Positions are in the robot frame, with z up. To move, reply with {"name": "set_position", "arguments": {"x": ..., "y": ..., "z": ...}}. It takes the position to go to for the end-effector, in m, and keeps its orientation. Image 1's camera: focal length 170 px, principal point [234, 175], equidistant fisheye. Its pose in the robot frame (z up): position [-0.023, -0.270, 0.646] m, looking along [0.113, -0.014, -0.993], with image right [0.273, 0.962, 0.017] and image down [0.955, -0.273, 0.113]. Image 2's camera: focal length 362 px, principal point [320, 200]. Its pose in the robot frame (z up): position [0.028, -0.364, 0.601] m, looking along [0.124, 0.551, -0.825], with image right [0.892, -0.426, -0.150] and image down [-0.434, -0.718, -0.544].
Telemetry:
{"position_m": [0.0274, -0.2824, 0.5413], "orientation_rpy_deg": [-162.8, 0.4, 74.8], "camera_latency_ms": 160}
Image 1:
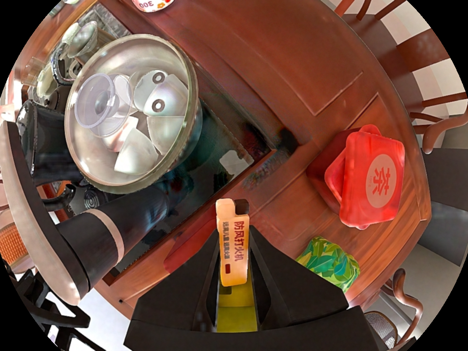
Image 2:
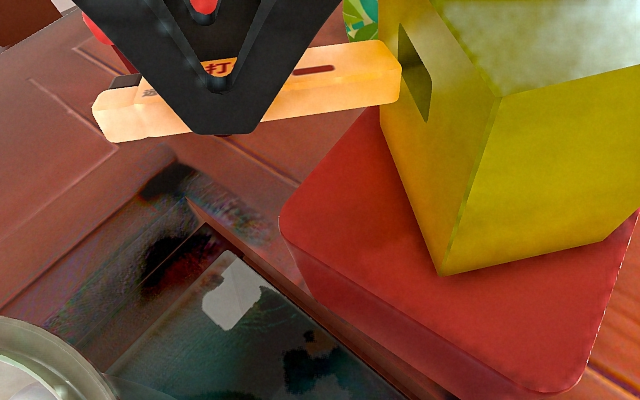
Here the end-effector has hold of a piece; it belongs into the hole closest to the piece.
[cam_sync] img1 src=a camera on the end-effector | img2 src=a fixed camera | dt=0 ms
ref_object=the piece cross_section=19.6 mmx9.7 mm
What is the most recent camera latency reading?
160 ms
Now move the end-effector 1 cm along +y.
{"name": "set_position", "arguments": {"x": 0.0274, "y": -0.2724, "z": 0.5413}}
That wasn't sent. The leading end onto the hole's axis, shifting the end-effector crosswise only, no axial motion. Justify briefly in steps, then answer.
Now at [0.0274, -0.2824, 0.5413]
Move by [-0.0034, -0.0123, 0.0079]
x: 0.0274 - 0.0034 = 0.0240
y: -0.2824 - 0.0123 = -0.2947
z: 0.5413 + 0.0079 = 0.5492
=> {"name": "set_position", "arguments": {"x": 0.0240, "y": -0.2947, "z": 0.5492}}
